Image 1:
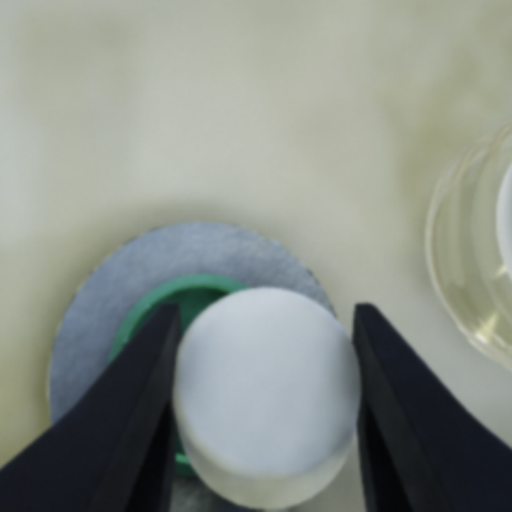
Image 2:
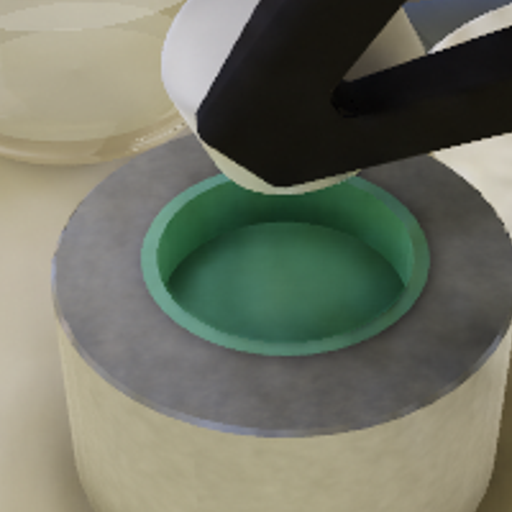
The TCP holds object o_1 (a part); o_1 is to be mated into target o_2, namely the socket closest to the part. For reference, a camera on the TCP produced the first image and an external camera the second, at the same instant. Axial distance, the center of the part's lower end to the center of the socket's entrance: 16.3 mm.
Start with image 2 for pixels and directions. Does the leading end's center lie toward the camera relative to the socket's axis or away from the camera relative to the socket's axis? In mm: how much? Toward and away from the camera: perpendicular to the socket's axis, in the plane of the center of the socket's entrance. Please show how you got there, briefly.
Leading end at [314, 97], socket at [285, 249]
Gap along the axis ≈ 16.3 mm
Pushed straight in, it lands at [312, 196]
Its miss has a component of 53.0 px away from the camera
Scale that way ≈ 4.85 px/mm
Offset = 53.0 / 4.85 = 10.9 mm
So: away, 10.9 mm

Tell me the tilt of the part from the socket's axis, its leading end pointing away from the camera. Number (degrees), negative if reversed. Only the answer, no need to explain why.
14

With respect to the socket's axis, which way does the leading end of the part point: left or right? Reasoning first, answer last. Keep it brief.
Leading end at [314, 97]
10 mm back along its center line: [284, 46]
If it were straight, that would be at [316, 30]
The difference has a component of 31.7 px left
At about 8.09 px/mm, that's 31.7 / 8.09 = 3.9 mm
Its tail end leans asin(3.9 / 10) = 23° that way, so its leading end points right
So: right
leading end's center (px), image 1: [266, 407]
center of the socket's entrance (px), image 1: [202, 369]
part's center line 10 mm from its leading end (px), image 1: [265, 384]
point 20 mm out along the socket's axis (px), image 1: [210, 374]
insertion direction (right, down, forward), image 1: [-0.14, 0.35, 0.93]
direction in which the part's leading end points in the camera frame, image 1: [0.03, 0.72, 0.69]
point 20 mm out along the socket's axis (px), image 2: [285, 121]
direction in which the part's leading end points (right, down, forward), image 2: [0.40, 0.64, 0.66]
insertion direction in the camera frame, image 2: [0.00, 0.84, 0.54]
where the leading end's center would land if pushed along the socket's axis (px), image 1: [252, 399]

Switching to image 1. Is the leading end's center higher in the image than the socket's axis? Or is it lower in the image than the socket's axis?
lower
